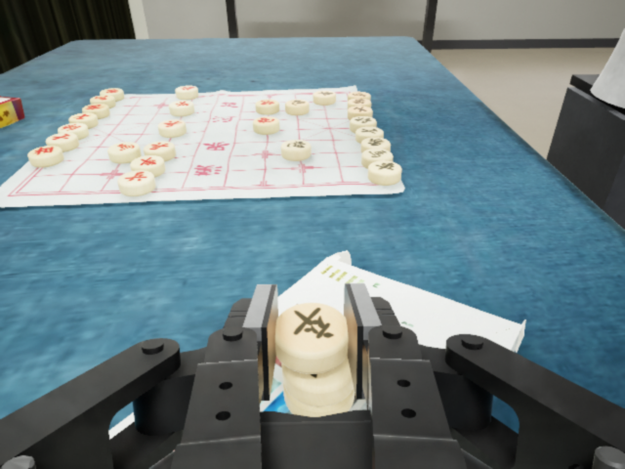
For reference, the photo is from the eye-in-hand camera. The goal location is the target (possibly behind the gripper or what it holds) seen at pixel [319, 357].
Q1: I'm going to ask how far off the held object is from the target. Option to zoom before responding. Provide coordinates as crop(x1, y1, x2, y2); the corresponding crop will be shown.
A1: crop(250, 270, 390, 410)
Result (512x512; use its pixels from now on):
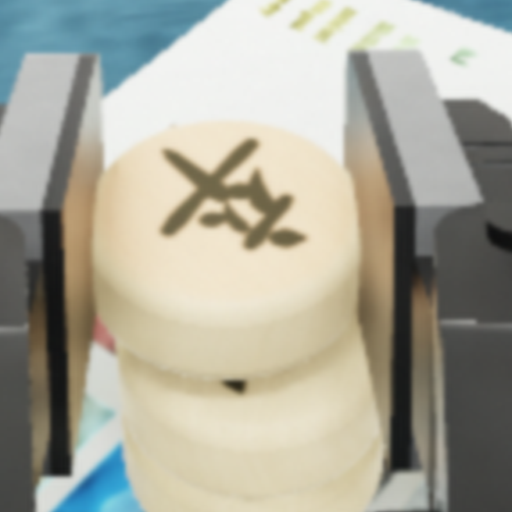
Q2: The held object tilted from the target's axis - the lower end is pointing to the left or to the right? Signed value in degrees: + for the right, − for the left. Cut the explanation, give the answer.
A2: 0
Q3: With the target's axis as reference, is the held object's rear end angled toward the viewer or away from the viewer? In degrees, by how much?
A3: away, 1°
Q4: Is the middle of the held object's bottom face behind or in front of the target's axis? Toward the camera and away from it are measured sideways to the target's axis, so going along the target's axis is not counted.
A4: behind
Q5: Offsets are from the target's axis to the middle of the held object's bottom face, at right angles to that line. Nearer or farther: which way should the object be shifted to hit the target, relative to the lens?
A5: Nearer
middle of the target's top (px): (254, 321)
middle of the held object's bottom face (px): (225, 281)
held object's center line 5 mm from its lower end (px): (225, 242)
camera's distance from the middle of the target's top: 16.0 cm
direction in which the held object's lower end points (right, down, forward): [0.00, 0.85, 0.53]
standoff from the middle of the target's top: 2 mm
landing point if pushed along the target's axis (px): (226, 297)
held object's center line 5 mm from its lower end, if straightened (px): (225, 243)
